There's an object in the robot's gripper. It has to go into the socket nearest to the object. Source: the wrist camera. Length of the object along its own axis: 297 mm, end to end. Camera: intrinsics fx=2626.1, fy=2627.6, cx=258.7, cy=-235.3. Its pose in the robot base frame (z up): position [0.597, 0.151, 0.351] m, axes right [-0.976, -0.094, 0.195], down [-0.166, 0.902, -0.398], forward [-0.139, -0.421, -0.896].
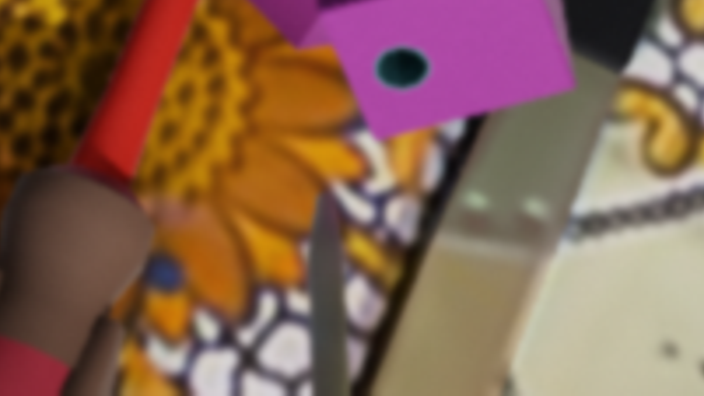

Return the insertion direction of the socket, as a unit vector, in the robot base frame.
[0.00, -0.86, -0.51]
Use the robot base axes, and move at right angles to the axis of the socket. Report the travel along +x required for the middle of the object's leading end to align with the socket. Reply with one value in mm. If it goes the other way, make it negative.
-9.4
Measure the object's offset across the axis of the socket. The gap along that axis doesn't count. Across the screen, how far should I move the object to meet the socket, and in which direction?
9.8 mm to the right
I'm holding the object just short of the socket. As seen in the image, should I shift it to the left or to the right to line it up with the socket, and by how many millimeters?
To the right, 9.8 mm
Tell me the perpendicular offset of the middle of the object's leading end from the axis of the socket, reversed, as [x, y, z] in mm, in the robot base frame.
[-9.4, -1.3, 2.2]
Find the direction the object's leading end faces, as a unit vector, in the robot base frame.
[-0.06, -0.76, -0.64]
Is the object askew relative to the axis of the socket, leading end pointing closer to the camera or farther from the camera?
farther
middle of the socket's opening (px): (402, 68)
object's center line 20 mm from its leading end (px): (328, 305)
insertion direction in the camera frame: [-0.02, -0.57, 0.82]
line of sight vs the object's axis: 34 degrees
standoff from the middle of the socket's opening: 19.9 mm
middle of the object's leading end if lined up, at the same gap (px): (413, 189)
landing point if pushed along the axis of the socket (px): (317, 72)
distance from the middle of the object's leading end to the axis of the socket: 9.8 mm
